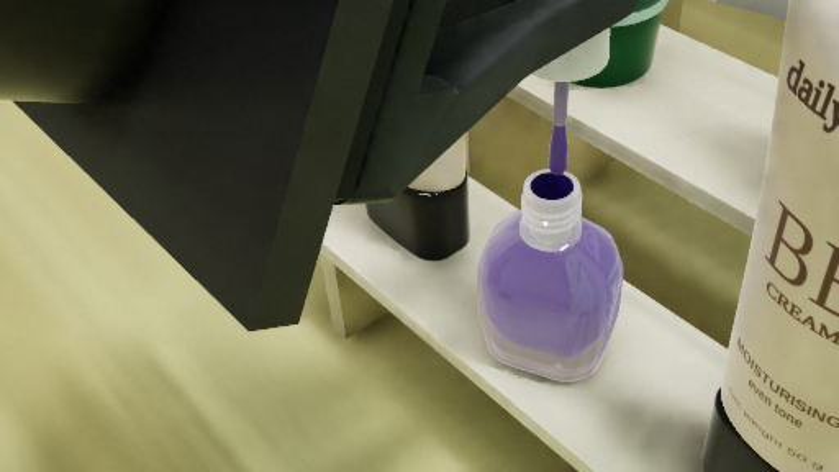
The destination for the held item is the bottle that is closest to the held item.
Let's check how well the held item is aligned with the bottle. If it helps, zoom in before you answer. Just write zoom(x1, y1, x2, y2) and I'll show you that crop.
zoom(450, 40, 640, 230)
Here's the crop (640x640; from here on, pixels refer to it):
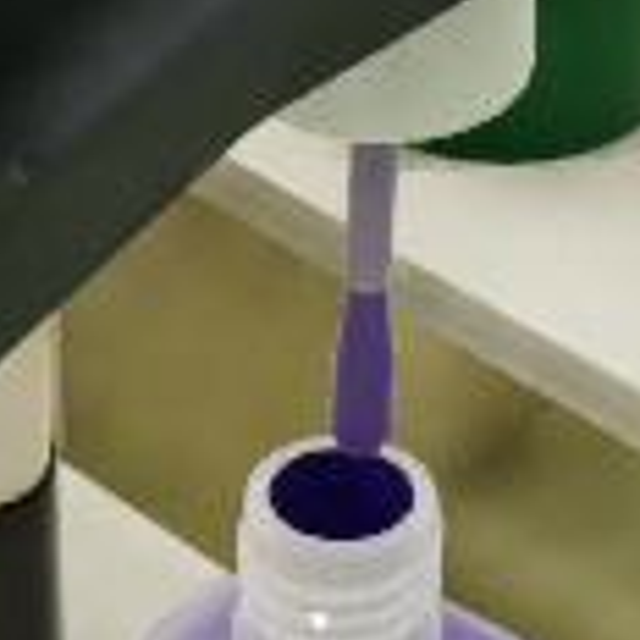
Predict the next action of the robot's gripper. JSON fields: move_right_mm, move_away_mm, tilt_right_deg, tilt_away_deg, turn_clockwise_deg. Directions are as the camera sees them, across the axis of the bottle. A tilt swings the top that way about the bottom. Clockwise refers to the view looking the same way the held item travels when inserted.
{"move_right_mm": -1.1, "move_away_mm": -1.4, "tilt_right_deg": -1, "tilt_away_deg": -1, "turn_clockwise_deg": 0}
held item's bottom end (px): [359, 444]
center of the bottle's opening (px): [341, 492]
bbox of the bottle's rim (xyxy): [270, 446, 412, 539]
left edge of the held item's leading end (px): [327, 443]
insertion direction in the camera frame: [0.07, 0.73, 0.68]
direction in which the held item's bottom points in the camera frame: [0.06, 0.74, 0.67]
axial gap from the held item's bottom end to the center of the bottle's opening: 2.8 mm
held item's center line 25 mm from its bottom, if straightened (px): [371, 108]
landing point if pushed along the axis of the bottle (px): [358, 478]
